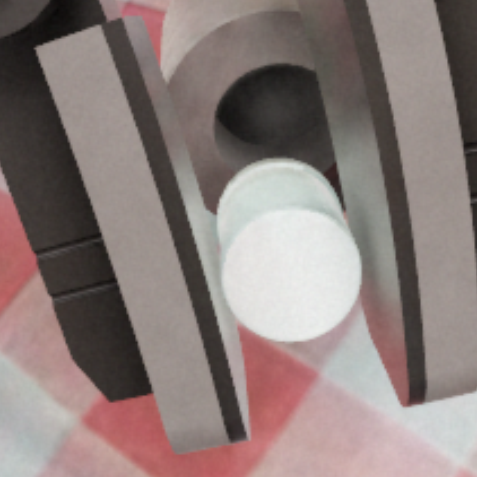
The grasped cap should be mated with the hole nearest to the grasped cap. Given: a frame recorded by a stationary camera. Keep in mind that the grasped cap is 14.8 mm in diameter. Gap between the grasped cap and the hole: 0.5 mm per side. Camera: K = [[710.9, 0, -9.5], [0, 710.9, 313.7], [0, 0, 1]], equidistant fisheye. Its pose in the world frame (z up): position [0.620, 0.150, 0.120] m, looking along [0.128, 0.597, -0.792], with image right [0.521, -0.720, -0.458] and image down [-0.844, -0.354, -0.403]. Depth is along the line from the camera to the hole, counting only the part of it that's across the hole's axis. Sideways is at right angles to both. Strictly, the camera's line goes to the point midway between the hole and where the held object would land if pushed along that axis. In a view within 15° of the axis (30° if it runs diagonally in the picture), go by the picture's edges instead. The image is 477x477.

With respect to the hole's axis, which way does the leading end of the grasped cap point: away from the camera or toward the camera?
Away
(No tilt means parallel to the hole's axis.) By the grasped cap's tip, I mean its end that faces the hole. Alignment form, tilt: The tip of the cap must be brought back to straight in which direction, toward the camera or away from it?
The tip must be brought back 16° toward the camera.
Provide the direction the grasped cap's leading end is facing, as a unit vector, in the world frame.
[0.62, 0.44, -0.65]
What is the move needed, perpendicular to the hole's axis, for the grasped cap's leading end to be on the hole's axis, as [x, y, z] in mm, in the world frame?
[4.9, 0.0, 8.6]
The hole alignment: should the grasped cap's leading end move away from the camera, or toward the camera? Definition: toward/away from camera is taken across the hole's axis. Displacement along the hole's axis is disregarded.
Toward
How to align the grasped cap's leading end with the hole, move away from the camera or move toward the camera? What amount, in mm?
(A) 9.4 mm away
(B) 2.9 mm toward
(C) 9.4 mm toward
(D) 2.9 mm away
C
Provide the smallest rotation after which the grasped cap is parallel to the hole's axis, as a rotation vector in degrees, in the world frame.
[8, -13, -1]
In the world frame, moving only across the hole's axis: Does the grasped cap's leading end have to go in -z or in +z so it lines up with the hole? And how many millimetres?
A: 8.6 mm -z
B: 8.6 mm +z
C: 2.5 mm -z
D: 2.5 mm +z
B
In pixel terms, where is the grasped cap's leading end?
(279, 219)
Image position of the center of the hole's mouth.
(281, 128)
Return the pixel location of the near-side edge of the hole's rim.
(264, 65)
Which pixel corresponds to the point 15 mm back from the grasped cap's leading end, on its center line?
(289, 263)
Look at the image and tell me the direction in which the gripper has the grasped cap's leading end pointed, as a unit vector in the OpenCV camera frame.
[0.31, -0.41, 0.86]
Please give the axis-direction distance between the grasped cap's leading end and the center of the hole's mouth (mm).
4.0 mm
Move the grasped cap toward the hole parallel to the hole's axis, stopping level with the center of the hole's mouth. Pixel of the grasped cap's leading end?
(275, 201)
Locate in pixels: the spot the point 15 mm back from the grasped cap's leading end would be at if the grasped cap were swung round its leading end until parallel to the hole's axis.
(293, 299)
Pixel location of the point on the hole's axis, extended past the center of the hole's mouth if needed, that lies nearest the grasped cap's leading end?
(285, 143)
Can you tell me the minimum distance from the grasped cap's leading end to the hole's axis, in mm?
9.8 mm
